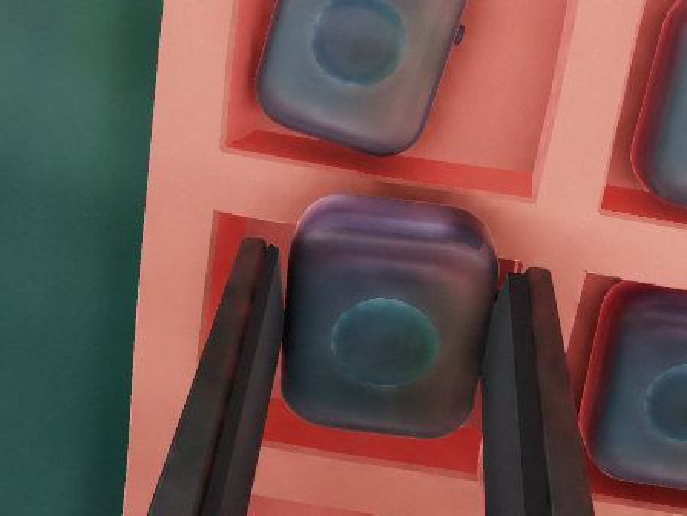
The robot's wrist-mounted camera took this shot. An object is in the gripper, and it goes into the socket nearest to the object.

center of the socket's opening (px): (352,349)
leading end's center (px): (387,301)
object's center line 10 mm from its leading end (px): (384,335)
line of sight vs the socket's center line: 34 degrees
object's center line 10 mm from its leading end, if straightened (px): (384,329)
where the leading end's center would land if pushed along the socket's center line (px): (389,275)
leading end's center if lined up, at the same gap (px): (346,381)
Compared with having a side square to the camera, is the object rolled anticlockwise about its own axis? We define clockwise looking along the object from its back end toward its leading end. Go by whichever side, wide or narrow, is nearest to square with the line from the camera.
no
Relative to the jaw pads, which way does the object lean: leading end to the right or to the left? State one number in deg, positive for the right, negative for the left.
0
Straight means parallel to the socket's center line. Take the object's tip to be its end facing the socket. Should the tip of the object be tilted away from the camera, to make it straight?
Yes
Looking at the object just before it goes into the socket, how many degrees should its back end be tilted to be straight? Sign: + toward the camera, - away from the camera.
+8°
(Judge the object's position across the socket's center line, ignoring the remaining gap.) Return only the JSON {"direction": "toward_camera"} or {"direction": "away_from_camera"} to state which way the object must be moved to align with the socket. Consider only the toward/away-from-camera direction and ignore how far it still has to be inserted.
{"direction": "away_from_camera"}
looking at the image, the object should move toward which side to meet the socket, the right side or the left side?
the left side
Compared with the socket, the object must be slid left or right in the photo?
Left
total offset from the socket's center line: 20.1 mm
